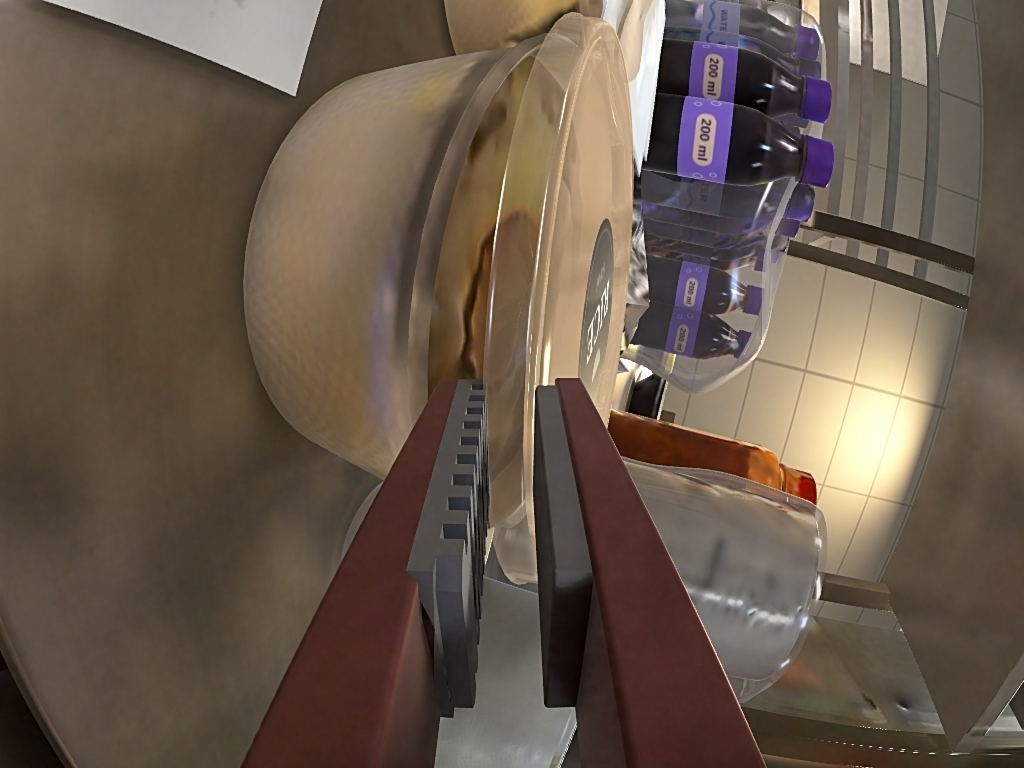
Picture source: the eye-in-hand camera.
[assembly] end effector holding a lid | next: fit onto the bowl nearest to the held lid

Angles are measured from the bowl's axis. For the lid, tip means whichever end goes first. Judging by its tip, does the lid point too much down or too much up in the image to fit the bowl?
down
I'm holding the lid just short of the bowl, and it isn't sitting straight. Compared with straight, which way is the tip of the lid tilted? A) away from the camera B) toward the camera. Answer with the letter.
B
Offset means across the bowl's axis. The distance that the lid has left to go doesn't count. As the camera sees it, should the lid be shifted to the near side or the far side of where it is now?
the far side
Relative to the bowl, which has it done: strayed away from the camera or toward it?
toward
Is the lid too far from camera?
No
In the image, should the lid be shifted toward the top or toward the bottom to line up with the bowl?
Toward the top
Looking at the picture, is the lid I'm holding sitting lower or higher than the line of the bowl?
lower
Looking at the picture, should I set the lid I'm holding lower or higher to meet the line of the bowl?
higher
